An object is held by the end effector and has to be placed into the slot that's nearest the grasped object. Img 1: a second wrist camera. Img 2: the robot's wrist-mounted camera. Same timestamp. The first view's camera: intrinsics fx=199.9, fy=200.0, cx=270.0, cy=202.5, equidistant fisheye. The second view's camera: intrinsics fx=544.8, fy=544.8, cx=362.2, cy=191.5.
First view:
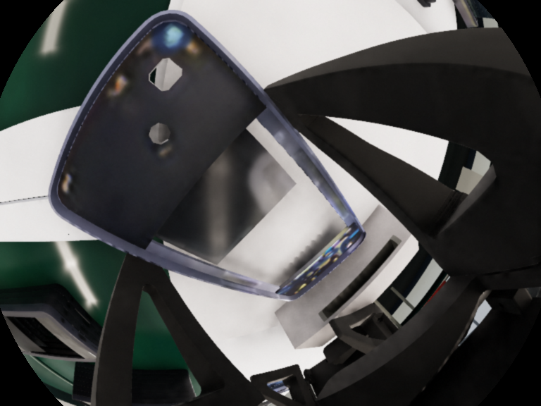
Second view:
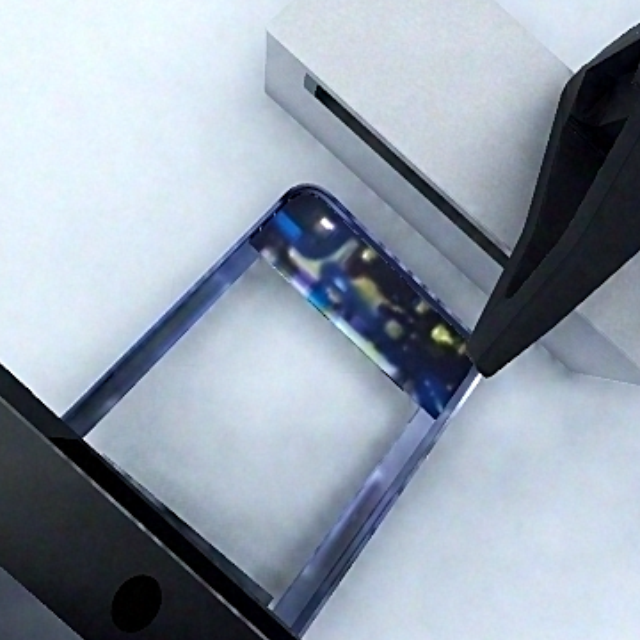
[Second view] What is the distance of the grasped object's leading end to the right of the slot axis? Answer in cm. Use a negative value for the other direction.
0.8
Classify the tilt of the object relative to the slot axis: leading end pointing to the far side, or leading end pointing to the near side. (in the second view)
far side
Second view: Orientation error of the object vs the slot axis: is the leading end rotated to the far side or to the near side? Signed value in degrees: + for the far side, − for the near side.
5.0
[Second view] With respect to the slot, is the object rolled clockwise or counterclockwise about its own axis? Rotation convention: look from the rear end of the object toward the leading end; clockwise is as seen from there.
clockwise
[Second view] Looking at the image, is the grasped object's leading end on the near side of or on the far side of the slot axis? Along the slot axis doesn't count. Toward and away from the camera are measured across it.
far side
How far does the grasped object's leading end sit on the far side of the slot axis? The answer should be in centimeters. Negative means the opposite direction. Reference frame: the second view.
2.1
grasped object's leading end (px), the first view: (328, 268)
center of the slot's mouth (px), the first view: (360, 280)
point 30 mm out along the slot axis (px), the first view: (347, 271)
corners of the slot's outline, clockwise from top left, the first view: (390, 238), (398, 244), (327, 318), (321, 310)
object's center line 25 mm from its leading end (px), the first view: (315, 261)
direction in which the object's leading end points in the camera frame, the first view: [0.60, 0.47, 0.65]
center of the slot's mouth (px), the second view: (425, 189)
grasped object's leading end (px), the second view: (400, 264)
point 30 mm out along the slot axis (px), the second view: (351, 275)
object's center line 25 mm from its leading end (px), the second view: (345, 330)
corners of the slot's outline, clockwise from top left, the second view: (317, 83), (544, 289), (528, 290), (314, 96)
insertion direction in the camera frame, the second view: [0.65, -0.71, 0.28]
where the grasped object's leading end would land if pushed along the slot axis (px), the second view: (431, 227)
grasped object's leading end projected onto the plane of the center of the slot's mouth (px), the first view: (336, 273)
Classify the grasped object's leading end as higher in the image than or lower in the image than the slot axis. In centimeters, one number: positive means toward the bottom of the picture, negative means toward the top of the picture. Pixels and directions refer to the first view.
-1.2
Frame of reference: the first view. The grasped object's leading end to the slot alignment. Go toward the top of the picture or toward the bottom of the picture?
down
